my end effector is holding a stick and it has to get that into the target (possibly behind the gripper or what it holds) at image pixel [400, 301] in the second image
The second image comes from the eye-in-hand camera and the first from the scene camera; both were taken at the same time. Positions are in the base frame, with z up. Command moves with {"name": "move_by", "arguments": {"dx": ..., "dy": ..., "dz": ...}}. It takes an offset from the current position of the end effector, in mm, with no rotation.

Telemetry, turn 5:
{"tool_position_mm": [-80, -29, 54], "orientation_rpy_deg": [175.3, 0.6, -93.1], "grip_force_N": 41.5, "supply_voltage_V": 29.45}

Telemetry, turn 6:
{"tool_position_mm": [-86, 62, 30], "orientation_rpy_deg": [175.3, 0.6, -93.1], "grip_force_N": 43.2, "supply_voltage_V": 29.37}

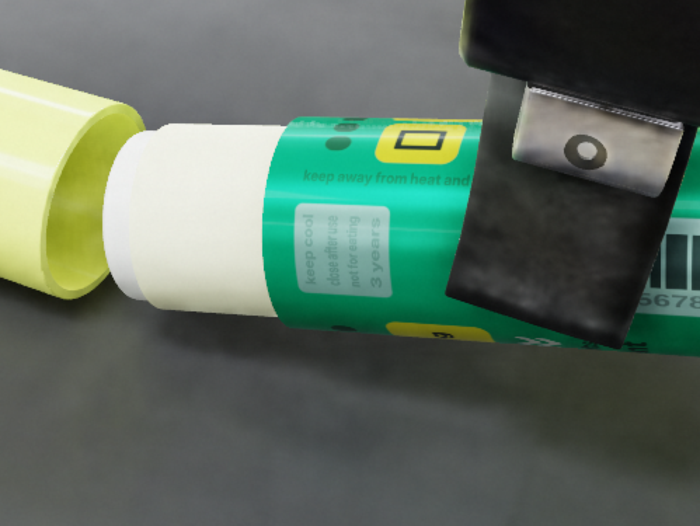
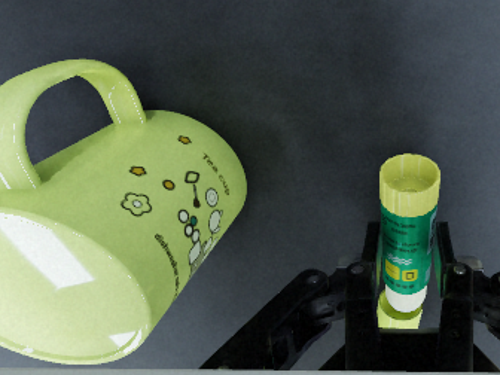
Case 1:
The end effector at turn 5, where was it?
[-80, -29, 54]
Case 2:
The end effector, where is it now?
[-86, 62, 30]
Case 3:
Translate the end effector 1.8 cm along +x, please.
{"name": "move_by", "arguments": {"dx": 18, "dy": 0, "dz": 0}}
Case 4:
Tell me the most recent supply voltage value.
29.37 V
